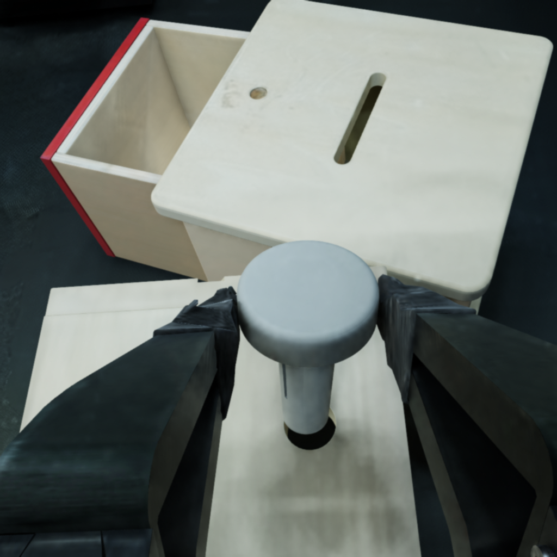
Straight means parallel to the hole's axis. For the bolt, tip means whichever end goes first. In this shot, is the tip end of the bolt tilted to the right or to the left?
It's tilted to the left.
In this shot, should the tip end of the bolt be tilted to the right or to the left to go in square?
It should be tilted to the right.
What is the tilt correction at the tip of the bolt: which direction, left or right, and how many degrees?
Right, 8°
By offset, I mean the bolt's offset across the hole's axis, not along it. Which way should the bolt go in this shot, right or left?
It should go right.
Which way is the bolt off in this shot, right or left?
It's off to the left.
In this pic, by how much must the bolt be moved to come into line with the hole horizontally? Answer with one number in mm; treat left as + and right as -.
-1 mm
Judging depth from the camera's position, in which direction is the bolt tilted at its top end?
Away from the camera's position
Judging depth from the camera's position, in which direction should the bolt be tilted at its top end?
Toward the camera's position
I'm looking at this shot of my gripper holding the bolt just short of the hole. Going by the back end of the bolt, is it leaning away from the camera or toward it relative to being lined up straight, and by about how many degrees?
Away from the camera, 13°
